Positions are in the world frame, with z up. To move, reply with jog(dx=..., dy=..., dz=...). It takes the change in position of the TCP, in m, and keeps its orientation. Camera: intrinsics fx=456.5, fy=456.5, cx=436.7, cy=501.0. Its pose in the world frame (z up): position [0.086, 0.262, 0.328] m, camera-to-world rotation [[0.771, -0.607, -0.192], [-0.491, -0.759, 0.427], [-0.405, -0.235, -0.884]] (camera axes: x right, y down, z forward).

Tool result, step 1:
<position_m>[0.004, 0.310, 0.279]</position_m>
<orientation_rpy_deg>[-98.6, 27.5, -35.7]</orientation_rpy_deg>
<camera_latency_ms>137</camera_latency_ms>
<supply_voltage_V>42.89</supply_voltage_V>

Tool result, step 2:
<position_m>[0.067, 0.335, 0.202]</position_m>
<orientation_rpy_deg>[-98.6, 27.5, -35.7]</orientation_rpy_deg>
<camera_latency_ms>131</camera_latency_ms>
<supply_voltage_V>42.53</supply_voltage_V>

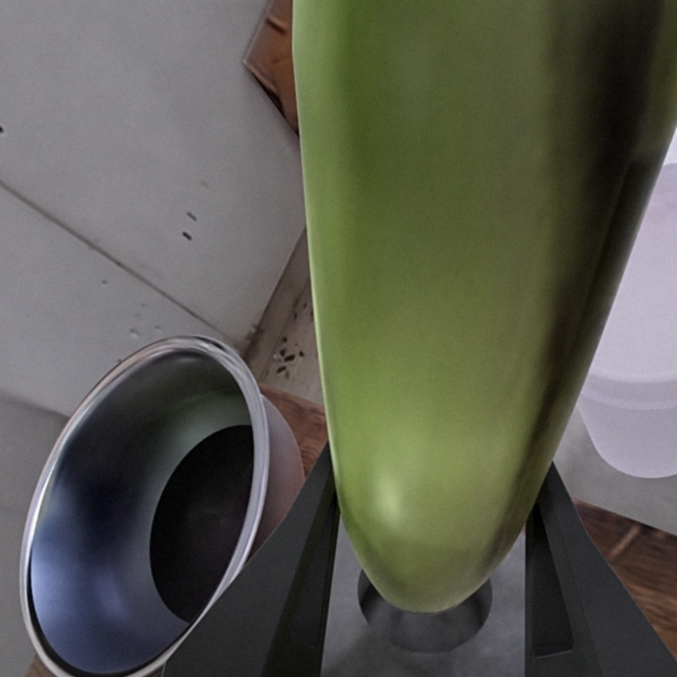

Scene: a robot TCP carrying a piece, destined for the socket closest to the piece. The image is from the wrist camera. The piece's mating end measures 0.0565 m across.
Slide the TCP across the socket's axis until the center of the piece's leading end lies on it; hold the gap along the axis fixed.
jog(dx=0.000, dy=-0.004, dz=0.001)
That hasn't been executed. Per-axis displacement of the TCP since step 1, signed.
[0.063, 0.025, -0.077]
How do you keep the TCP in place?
jog(dx=0.000, dy=0.000, dz=0.000)
